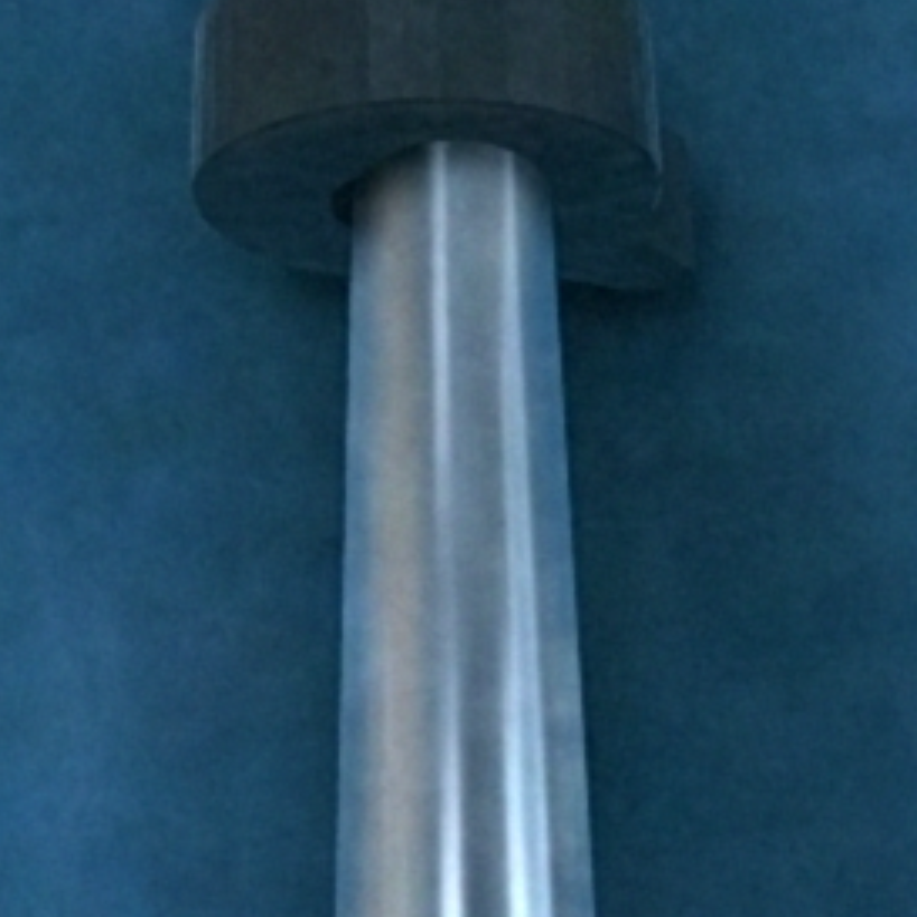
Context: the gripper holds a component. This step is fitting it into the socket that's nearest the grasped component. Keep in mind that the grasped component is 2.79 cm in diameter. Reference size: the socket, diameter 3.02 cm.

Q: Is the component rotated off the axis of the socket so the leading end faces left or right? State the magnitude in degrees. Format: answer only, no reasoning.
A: 1° right
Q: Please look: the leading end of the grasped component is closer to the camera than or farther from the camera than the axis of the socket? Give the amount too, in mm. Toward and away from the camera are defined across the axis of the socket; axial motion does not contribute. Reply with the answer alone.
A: 16 mm closer
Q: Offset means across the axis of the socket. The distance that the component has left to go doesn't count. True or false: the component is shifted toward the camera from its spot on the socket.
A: True
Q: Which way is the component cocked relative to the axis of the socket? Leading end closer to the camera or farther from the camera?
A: Farther
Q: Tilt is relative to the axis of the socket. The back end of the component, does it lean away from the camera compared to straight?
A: No
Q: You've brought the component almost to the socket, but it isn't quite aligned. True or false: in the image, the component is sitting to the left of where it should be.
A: False
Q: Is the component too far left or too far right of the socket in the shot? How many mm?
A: Right, 4 mm
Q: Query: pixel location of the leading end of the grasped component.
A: [451, 198]
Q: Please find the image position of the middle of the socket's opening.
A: [427, 204]
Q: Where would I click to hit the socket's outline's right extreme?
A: [526, 201]
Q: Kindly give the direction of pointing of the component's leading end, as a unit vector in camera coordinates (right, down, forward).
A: [-0.02, -0.84, 0.54]
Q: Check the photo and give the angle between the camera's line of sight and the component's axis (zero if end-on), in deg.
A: 55
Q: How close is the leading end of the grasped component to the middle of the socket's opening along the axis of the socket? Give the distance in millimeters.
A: 6 mm
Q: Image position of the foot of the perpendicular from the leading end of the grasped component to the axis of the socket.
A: [428, 239]
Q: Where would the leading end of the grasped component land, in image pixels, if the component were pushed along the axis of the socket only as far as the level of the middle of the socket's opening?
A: [450, 161]
